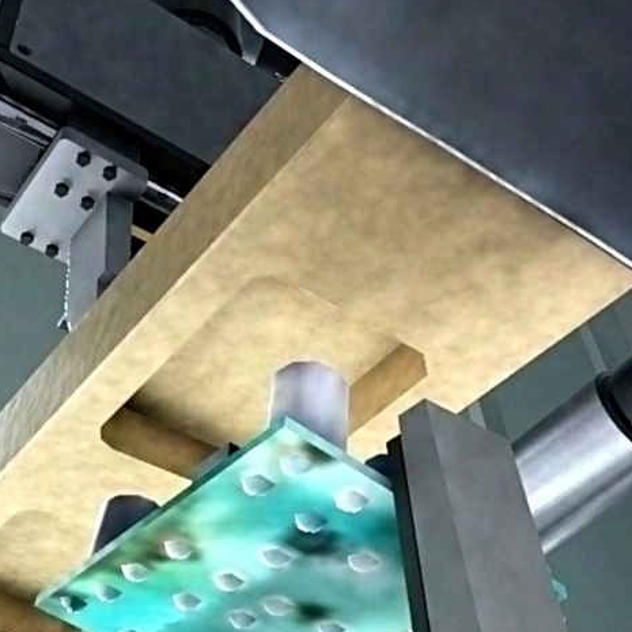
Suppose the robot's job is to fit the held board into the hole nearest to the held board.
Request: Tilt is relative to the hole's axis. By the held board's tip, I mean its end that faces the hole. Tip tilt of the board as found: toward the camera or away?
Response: As found, the tip is tilted 1.9° away from the camera.
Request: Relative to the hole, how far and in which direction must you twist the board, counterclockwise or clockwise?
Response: Twist it 2.2° counterclockwise.
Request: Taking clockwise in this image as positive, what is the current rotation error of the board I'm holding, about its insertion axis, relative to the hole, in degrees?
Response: +2.2°
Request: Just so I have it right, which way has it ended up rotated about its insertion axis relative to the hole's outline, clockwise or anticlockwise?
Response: Clockwise
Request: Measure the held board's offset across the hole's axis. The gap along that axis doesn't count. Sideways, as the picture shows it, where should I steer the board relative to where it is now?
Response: Further left
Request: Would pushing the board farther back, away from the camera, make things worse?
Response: No
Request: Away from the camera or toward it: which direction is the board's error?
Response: Toward the camera.
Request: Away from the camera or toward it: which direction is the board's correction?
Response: Away from the camera.
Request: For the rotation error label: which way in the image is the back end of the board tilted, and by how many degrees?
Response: Left, 7.2°
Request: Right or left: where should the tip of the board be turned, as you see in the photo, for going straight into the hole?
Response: left
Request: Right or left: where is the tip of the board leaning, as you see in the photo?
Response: right
